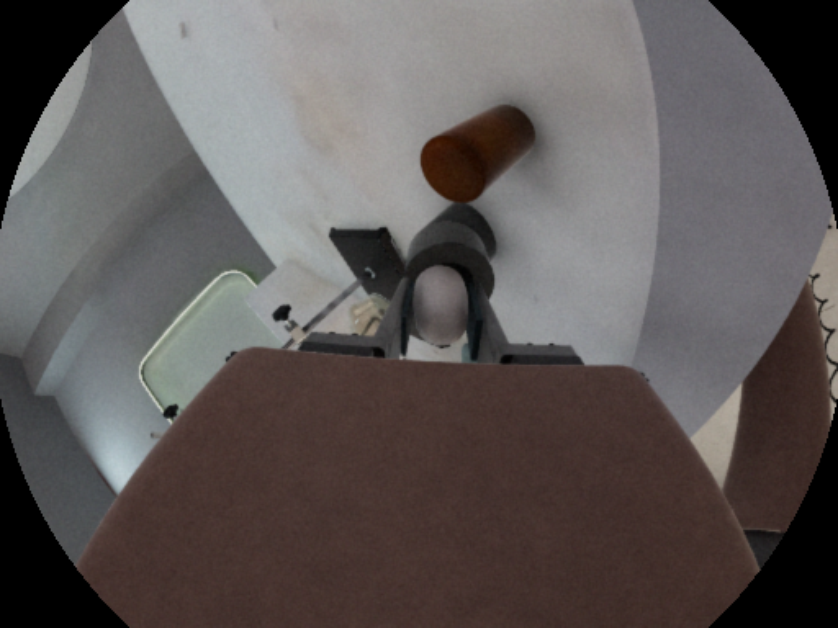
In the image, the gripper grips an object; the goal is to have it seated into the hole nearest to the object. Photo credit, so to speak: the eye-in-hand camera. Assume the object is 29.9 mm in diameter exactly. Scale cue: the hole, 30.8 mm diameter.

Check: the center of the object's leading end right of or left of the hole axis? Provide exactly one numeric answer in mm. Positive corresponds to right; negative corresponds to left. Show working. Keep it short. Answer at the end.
Leading end at (439, 288), hole at (448, 285)
Gap along the axis ≈ 4.3 mm
Pushed straight in, it lands at (439, 284)
Its miss has a component of 9.3 px left
Scale that way ≈ 1.66 px/mm
Offset = 9.3 / 1.66 = 5.6 mm
=> -5.6
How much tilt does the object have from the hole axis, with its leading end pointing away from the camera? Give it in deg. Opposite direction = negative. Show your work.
If it were straight, the object would be seen about 32° from end-on
It's seen about 25° from end-on
Its tail end leans 32 - 25 = 7° towards the camera, so its leading end points away from the camera
=> +7
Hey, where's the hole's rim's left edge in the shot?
(423, 286)
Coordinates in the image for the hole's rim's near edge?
(447, 262)
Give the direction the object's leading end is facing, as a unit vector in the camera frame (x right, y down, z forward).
[0.04, -0.49, 0.87]
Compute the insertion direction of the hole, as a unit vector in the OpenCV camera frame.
[0.04, -0.61, 0.79]
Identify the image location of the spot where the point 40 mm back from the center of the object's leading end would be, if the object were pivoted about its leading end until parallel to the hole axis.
(440, 333)
